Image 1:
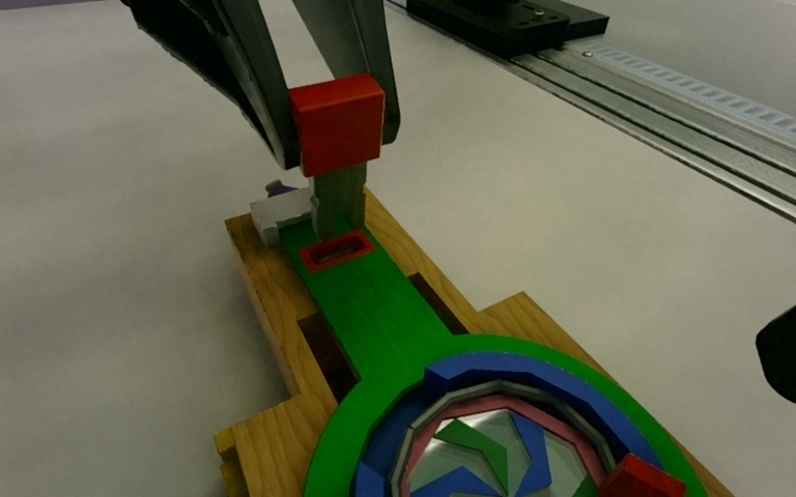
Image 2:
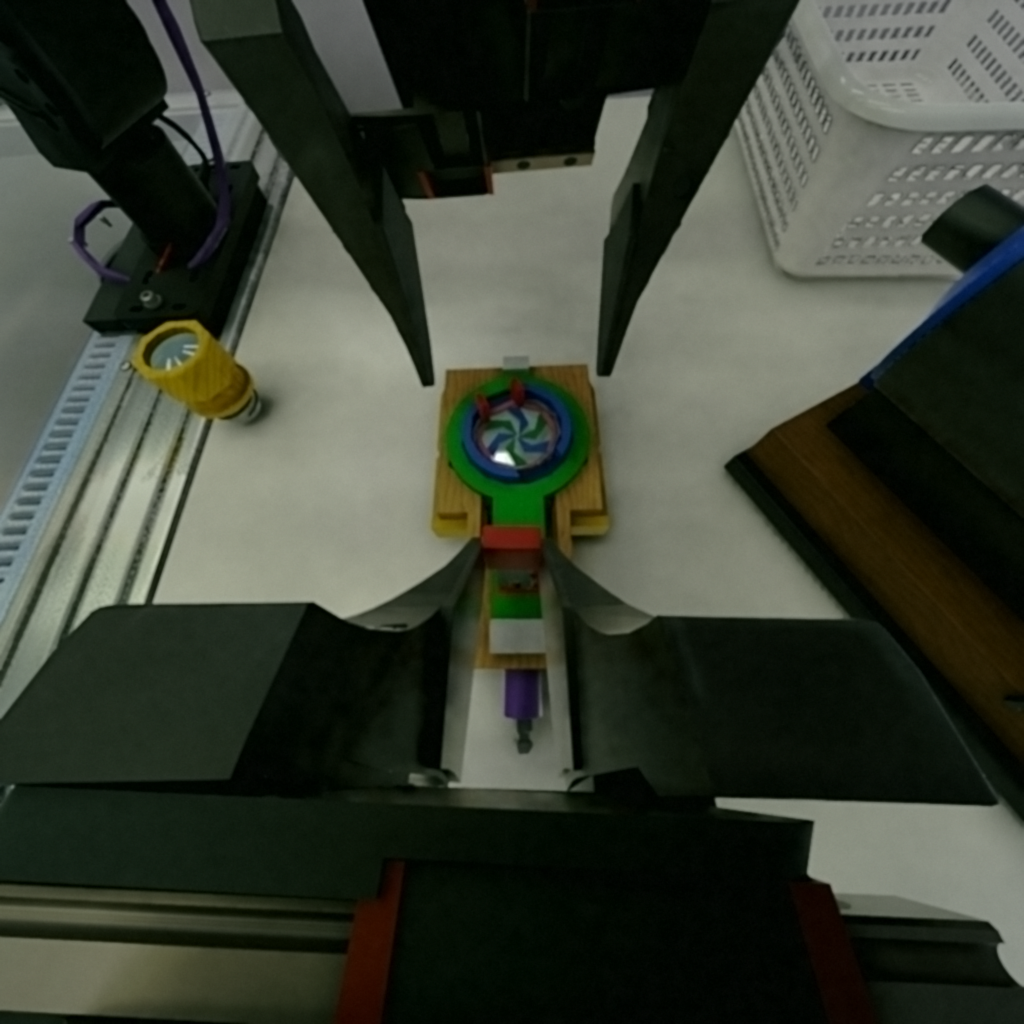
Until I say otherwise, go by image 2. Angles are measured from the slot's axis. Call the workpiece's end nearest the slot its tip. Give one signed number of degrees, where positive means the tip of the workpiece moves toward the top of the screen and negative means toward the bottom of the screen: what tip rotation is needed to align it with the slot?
10
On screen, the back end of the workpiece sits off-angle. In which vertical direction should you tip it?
Down
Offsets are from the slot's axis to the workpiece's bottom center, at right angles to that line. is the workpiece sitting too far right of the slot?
no
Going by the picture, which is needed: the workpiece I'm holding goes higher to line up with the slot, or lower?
higher
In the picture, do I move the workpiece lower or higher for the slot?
Move it higher in the picture.
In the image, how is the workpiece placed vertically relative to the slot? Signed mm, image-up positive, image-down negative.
-2.2 mm
